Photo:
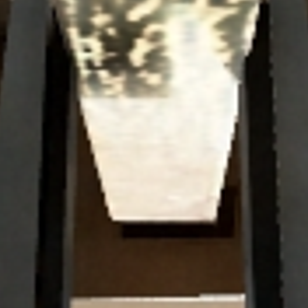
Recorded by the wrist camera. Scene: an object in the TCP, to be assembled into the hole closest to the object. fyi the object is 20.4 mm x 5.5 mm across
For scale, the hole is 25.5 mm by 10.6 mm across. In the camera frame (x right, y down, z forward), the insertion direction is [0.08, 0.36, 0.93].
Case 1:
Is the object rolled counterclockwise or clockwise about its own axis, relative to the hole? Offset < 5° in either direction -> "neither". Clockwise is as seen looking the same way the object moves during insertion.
neither
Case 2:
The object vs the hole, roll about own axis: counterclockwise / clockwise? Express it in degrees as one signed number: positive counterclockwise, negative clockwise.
-1
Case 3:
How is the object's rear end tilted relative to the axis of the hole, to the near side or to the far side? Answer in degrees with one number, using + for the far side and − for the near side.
-7
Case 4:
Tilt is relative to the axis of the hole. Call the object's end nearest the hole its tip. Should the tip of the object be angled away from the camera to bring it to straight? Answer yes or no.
no
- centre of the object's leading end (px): (162, 206)
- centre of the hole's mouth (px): (175, 212)
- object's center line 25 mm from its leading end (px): (162, 180)
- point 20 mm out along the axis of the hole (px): (172, 180)
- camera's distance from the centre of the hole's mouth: 24.4 cm
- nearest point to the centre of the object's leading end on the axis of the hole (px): (174, 205)
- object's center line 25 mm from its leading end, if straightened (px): (158, 164)
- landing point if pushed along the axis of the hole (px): (163, 213)
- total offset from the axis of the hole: 2.3 mm
